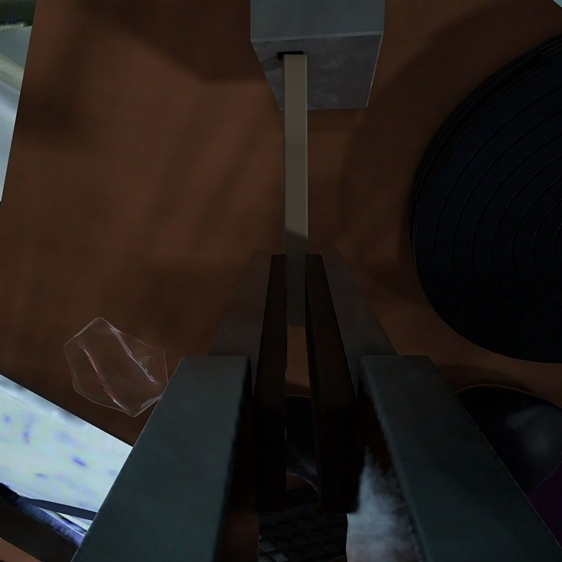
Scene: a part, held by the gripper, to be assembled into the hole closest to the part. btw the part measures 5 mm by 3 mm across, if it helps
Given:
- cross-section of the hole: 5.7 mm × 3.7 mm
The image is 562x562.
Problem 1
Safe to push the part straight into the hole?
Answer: No. Tilt the part's tail end 7.1° further from the camera, pivoting on its leading end. Twist it 8.1° anticlockwise, as seen from its tail end. Shift the part 0.9 mm to the left. Then guide it straight in.

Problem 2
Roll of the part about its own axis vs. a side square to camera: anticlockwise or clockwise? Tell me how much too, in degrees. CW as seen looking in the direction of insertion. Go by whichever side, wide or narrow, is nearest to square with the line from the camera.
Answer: Clockwise, 2.2°

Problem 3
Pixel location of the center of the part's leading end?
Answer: (294, 58)

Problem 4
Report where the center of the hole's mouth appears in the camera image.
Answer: (290, 55)

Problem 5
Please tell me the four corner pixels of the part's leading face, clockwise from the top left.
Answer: (282, 54), (306, 54), (306, 62), (282, 62)

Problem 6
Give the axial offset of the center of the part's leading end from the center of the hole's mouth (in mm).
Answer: 0.5 mm

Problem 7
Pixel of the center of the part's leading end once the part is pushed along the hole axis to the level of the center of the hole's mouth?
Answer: (294, 56)
